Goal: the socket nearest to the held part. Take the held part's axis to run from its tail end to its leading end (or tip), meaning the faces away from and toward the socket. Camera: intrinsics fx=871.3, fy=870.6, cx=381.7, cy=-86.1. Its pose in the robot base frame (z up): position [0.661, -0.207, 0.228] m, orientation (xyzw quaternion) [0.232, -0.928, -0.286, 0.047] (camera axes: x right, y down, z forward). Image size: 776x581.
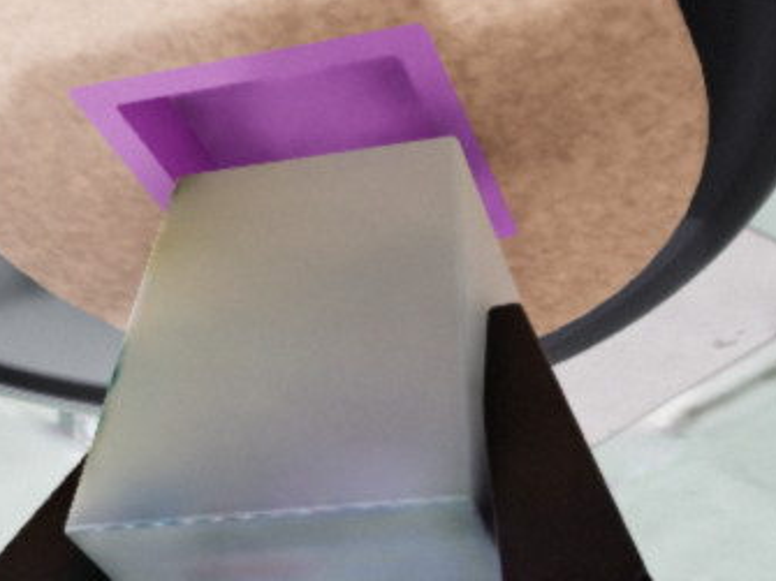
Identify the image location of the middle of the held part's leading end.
(354, 238)
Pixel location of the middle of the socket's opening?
(304, 166)
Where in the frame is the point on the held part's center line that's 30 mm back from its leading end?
(333, 468)
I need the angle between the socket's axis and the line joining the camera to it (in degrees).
50.3°
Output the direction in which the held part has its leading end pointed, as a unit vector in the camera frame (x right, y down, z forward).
[0.05, -0.50, 0.87]
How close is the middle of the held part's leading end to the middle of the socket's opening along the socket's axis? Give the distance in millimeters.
11.6 mm
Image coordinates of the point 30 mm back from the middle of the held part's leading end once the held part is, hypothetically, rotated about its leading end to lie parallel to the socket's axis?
(335, 478)
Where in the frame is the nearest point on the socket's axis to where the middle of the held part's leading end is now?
(294, 233)
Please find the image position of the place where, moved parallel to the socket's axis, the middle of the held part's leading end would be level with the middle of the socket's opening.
(360, 170)
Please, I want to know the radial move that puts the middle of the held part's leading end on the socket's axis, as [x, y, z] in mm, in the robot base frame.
[7.6, 3.3, 0.0]
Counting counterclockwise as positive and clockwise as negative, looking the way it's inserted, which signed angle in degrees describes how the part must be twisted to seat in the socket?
1.9°
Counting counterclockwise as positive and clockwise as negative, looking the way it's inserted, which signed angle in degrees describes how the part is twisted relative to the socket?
-1.9°
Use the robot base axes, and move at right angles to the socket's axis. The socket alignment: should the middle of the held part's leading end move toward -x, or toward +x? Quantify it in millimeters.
+x, 7.6 mm
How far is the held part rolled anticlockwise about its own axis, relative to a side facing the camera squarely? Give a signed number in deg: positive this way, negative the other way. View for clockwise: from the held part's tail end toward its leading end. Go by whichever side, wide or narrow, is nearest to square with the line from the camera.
21.0
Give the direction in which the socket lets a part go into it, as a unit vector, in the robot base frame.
[0.00, 0.00, -1.00]
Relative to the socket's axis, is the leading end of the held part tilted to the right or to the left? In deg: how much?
Right, 0.6°
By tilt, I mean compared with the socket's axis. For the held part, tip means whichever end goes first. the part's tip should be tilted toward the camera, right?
yes
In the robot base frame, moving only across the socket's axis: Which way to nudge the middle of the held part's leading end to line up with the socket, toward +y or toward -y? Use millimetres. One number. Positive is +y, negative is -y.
3.3
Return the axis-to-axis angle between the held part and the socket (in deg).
3.7°
